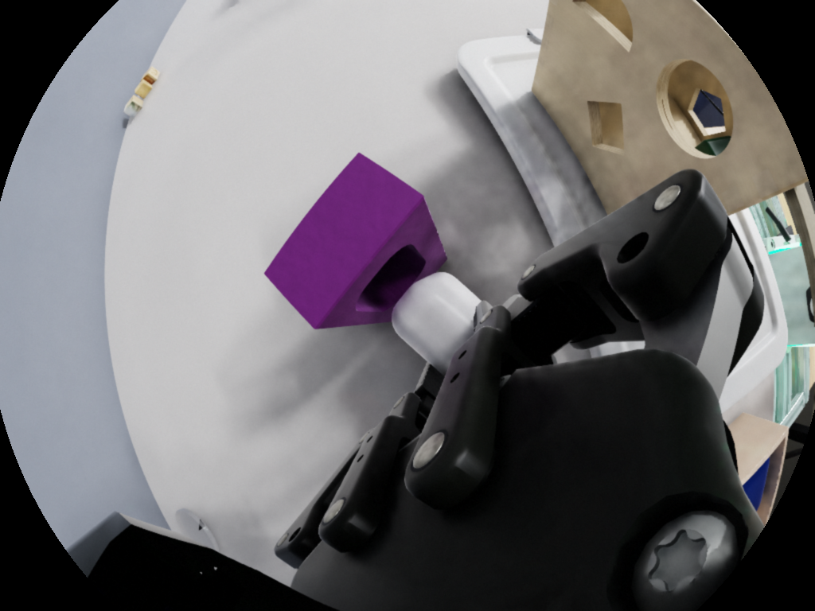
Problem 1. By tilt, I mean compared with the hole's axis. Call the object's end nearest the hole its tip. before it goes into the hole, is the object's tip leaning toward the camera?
yes
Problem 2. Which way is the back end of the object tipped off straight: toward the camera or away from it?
The back end is tipped away from the camera.
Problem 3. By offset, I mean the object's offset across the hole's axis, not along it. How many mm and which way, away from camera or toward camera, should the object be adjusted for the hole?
17.3 mm toward the camera.
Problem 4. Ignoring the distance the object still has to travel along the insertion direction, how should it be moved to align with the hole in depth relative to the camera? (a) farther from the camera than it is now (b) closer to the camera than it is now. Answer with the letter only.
b
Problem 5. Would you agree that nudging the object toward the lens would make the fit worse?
No
